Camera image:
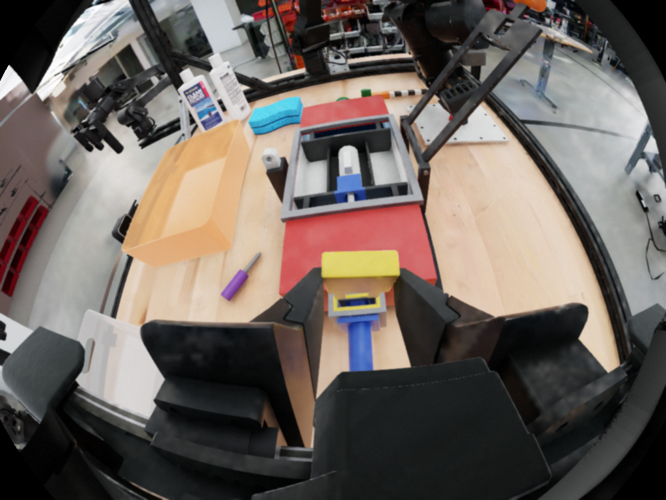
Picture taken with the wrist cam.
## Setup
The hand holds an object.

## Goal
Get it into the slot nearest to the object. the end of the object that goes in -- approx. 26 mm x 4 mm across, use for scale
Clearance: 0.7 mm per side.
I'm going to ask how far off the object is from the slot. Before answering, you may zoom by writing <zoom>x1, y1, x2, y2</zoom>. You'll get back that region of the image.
<zoom>290, 200, 460, 370</zoom>
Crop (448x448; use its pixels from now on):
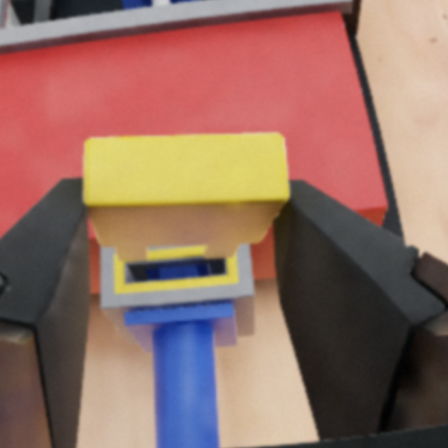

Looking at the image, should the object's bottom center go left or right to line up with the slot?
left

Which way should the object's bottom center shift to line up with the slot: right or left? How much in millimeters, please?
left, 1.1 mm

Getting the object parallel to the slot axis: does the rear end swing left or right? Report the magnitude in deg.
left, 5 deg

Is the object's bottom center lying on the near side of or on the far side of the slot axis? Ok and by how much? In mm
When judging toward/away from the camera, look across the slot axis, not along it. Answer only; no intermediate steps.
near side, 7.9 mm

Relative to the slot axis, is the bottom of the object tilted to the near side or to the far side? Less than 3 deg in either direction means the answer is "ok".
far side

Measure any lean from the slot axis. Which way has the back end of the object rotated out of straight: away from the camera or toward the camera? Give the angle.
Toward the camera, 11°

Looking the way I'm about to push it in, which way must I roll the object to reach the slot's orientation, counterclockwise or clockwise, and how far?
Counterclockwise, 2°.
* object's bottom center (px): [175, 254]
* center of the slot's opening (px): [175, 268]
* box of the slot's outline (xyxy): [124, 252, 227, 283]
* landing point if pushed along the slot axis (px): [187, 292]
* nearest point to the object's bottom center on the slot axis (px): [160, 226]
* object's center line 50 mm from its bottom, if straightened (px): [139, 147]
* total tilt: 12 deg
